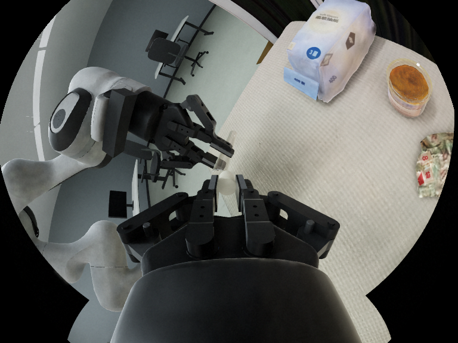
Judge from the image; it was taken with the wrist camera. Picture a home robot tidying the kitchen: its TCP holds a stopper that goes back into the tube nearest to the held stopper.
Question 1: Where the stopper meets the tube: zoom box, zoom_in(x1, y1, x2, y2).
zoom_in(170, 120, 270, 220)
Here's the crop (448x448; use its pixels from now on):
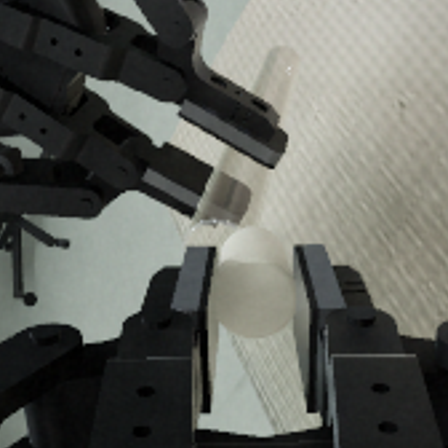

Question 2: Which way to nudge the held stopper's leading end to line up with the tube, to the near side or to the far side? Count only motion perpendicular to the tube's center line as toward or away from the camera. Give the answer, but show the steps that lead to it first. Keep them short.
Leading end at (252, 255), tube at (216, 252)
Gap along the axis ≈ 13.7 mm
Pushed straight in, it lands at (259, 229)
Its miss has a component of 33.9 px to the near side
Scale that way ≈ 3.08 px/mm
Offset = 33.9 / 3.08 = 11.0 mm
=> far side

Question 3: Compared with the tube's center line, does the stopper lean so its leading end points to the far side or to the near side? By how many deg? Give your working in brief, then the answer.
If it were straight, the stopper would be seen about 32° from end-on
It's seen about 19° from end-on
Its rear end leans 32 - 19 = 13° to the near side, so its leading end points to the far side
=> far side, 13 degrees

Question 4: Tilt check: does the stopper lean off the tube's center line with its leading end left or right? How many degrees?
left, 5 degrees

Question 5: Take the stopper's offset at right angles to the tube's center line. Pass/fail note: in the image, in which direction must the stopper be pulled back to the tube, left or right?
Left

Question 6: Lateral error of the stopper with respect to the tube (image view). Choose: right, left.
Right

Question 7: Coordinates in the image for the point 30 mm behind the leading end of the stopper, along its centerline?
(254, 300)

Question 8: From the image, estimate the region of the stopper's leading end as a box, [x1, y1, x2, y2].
[221, 225, 284, 285]

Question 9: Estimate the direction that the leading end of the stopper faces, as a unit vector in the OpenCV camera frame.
[-0.03, -0.30, 0.95]

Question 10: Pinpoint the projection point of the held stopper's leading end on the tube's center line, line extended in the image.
(207, 278)
